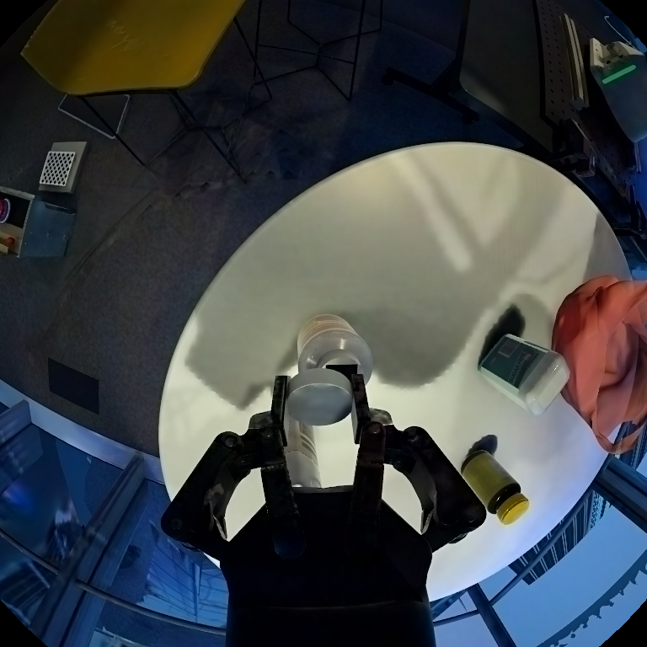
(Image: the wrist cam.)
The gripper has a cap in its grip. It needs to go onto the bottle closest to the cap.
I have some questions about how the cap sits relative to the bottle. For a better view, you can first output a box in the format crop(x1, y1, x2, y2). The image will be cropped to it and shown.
crop(240, 320, 410, 490)
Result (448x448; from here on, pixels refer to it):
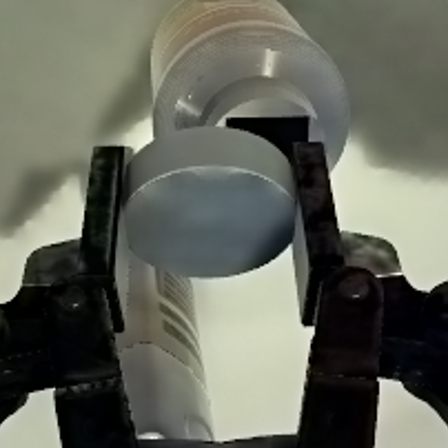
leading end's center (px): [208, 187]
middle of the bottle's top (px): [266, 156]
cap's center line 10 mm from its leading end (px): [209, 221]
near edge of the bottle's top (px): [250, 99]
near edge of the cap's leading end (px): [182, 129]
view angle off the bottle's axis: 24.7°
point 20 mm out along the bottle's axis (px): [280, 190]
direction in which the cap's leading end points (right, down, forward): [-0.04, -0.57, 0.82]
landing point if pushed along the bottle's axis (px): [203, 161]
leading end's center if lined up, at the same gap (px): [276, 181]
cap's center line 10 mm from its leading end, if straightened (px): [212, 207]
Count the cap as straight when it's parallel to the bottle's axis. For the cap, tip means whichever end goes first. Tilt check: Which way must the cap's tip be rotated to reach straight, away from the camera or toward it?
The tip must be rotated 21.6° away from the camera.
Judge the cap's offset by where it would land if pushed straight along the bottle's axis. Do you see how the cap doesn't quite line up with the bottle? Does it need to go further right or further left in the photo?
It needs to go further right.
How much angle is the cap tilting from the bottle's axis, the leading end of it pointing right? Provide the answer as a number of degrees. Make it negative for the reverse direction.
9.0
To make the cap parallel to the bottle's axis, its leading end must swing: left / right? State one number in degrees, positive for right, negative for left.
-9.0
